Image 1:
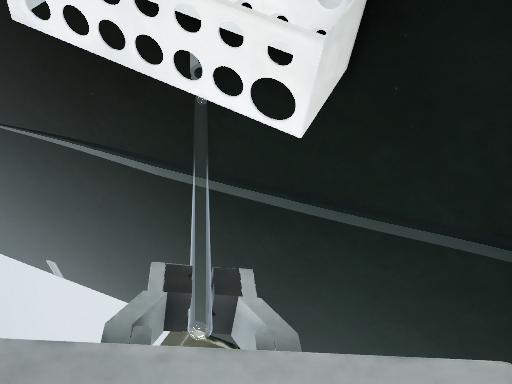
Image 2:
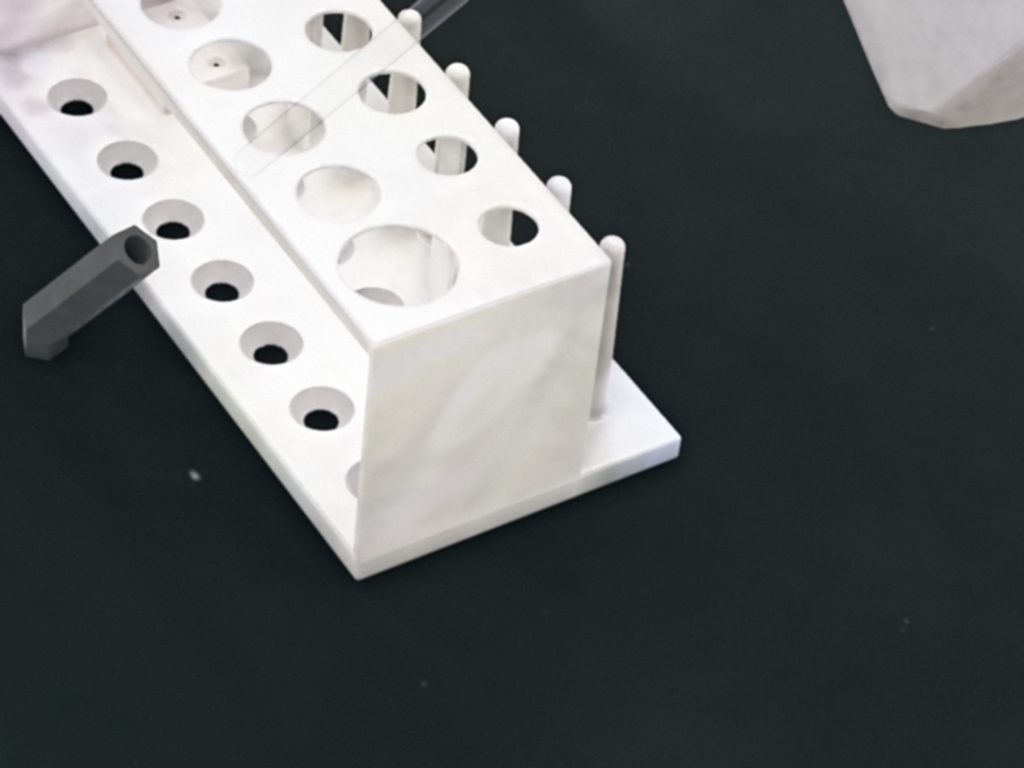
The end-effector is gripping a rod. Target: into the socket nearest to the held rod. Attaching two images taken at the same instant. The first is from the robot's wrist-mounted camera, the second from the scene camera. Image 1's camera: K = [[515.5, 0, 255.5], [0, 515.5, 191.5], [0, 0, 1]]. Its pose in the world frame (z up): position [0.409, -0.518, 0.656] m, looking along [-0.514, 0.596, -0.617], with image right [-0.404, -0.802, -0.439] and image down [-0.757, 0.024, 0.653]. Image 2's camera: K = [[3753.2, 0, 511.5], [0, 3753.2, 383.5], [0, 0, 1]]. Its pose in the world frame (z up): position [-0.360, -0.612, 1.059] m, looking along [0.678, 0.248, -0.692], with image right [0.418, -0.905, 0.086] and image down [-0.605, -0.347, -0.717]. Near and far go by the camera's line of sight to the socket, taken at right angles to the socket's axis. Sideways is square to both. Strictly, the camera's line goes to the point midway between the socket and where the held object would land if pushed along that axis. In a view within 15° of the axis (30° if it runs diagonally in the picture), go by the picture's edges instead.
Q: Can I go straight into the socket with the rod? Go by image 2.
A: Yes. It's lined up and straight, so guide it straight in.
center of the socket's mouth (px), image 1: (200, 73)
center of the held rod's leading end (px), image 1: (200, 98)
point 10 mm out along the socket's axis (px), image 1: (200, 77)
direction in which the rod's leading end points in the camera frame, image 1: [-0.09, -0.53, 0.84]
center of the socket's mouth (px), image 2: (137, 249)
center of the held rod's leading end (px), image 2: (242, 167)
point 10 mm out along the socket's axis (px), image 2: (157, 234)
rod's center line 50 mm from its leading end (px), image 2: (348, 79)
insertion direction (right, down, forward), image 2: [-0.60, 0.38, 0.71]
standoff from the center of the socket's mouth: 51.1 mm
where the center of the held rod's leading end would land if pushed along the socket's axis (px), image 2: (137, 248)
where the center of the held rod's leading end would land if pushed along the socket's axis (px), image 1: (199, 72)
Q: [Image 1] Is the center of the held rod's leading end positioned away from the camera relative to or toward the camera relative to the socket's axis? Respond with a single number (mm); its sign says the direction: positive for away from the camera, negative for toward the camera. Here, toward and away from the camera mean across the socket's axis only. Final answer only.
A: -0.2
